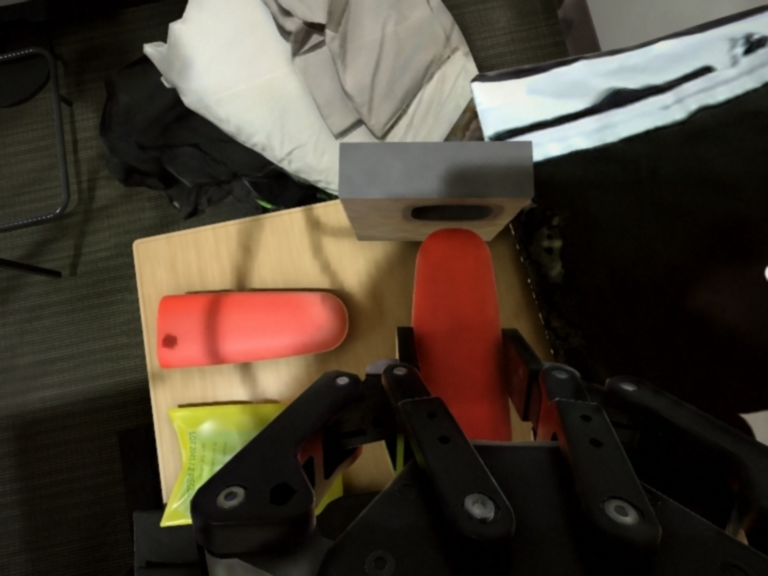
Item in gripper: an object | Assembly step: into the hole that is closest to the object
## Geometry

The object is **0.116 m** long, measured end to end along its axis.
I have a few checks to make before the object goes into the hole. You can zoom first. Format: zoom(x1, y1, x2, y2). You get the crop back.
zoom(320, 160, 600, 440)
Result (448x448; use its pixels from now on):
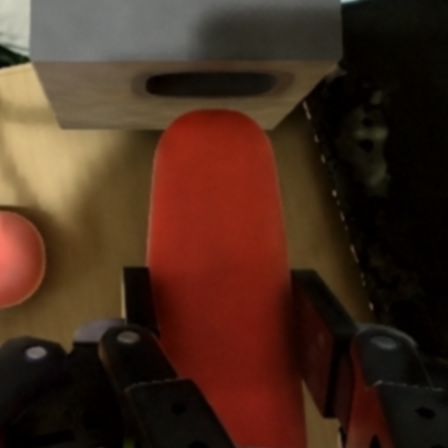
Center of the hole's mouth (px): [210, 85]
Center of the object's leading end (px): [211, 115]
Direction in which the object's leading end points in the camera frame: [0.01, -0.97, 0.25]
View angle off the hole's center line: 72°
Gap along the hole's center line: 9 mm
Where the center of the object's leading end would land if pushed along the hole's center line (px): [210, 87]
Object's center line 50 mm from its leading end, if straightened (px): [212, 284]
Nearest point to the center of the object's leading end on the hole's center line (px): [210, 113]
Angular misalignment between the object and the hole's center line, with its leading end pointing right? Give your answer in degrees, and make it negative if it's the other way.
-1
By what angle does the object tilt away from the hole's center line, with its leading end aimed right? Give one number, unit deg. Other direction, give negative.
-1
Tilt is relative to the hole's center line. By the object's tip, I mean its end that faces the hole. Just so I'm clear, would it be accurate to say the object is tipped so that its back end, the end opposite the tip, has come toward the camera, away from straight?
Yes
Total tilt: 7°
